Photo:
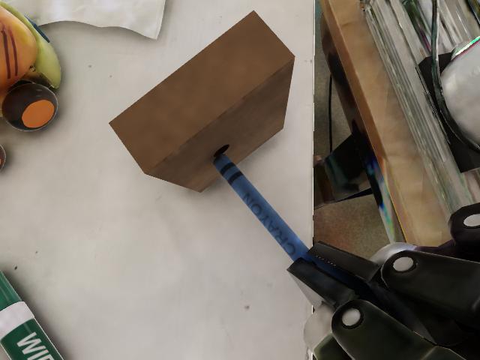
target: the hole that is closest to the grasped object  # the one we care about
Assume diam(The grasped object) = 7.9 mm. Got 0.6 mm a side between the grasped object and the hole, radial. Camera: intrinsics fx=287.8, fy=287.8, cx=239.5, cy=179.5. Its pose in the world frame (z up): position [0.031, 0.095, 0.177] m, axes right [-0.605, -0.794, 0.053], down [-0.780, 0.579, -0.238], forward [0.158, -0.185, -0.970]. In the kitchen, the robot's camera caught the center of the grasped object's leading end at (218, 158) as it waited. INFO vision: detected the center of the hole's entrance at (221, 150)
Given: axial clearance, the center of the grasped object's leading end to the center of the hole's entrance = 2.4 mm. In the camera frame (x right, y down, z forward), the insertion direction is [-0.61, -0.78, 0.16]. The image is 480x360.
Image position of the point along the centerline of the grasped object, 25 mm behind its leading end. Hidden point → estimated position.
(252, 198)
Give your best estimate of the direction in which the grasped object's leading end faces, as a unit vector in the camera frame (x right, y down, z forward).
[-0.62, -0.72, 0.33]
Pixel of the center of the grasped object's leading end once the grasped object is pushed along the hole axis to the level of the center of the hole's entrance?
(215, 155)
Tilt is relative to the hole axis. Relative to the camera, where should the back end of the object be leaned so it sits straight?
Away from the camera
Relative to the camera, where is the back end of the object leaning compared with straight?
Toward the camera
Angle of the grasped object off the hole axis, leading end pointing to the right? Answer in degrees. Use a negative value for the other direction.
-3
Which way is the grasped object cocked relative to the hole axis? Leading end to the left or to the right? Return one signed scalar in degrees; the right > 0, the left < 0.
-3
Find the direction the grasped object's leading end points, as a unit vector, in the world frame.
[0.98, 0.01, -0.18]
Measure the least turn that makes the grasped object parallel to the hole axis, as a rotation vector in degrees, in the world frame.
[0, -10, -1]
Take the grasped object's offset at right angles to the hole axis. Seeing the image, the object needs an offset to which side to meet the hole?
The right
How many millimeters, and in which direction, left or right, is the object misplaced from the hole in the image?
3.4 mm, left
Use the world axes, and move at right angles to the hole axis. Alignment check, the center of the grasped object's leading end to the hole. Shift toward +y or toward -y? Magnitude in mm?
3.4 mm -y
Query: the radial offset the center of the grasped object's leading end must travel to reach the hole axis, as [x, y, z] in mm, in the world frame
[0.0, -3.4, 0.2]
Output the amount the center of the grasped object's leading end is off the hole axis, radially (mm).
3.4
